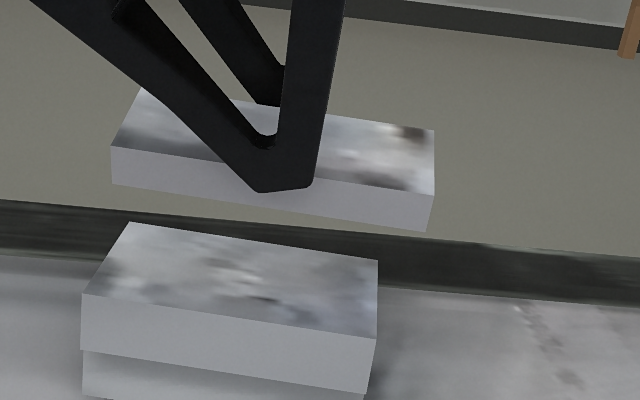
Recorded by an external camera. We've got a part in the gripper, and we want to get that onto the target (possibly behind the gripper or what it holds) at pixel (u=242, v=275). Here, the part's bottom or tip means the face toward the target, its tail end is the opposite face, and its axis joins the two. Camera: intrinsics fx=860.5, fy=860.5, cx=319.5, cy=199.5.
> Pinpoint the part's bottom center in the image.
[276, 174]
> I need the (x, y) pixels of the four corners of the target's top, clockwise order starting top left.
[128, 220], [379, 259], [377, 340], [79, 293]
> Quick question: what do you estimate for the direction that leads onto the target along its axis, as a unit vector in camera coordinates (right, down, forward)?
[-0.14, 0.91, 0.39]
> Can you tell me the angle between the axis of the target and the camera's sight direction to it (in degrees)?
61°
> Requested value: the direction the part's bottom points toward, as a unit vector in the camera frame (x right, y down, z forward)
[-0.11, 0.78, 0.61]
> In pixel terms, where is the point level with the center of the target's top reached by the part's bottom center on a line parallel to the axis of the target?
[262, 284]
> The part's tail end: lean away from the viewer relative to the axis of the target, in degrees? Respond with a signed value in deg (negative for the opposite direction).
-15
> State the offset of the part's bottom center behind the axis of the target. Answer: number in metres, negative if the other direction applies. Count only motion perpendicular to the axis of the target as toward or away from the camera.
-0.0042
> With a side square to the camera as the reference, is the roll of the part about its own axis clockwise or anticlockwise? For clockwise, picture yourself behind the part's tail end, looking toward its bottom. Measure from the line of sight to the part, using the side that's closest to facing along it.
clockwise
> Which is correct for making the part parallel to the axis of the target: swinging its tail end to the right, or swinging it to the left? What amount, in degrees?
right, 1°
